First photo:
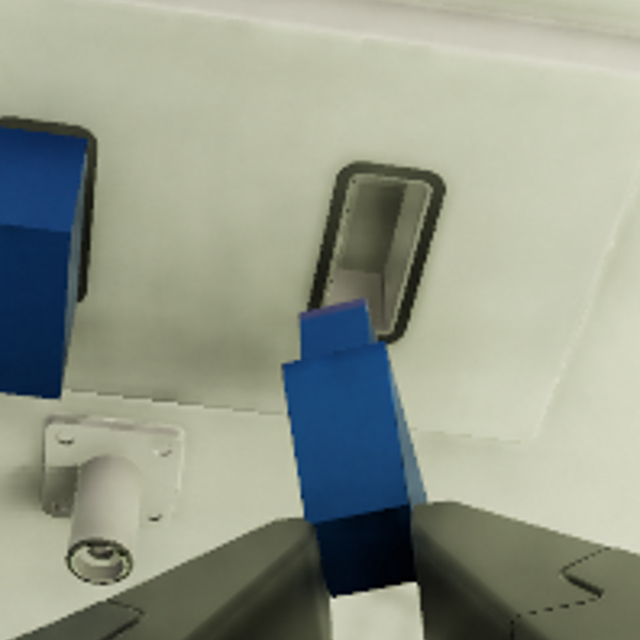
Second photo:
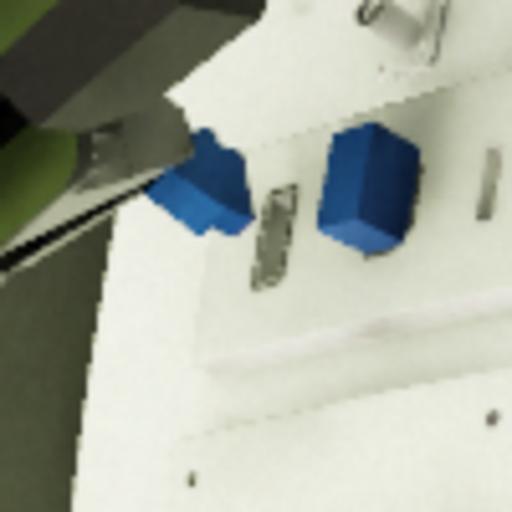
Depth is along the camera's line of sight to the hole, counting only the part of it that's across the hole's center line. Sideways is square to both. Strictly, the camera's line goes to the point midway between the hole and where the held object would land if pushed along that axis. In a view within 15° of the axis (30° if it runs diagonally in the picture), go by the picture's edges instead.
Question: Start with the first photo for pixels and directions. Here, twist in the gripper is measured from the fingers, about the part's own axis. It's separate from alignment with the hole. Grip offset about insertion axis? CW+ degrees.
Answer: -6.7°

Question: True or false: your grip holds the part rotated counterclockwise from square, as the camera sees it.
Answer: True

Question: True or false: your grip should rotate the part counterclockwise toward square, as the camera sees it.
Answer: False

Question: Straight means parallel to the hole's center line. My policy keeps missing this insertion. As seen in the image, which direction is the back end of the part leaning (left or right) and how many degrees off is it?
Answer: Right, 1.8 degrees

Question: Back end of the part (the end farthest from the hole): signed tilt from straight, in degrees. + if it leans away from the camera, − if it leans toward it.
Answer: -3.9°

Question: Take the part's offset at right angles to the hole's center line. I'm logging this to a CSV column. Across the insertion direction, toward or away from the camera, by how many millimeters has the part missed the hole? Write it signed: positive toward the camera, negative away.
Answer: -4.0

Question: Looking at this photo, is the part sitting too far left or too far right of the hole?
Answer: It's sitting too far left.

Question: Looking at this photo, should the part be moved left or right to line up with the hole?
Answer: It should be moved right.

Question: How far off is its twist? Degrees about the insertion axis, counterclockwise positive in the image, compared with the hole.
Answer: +23.8
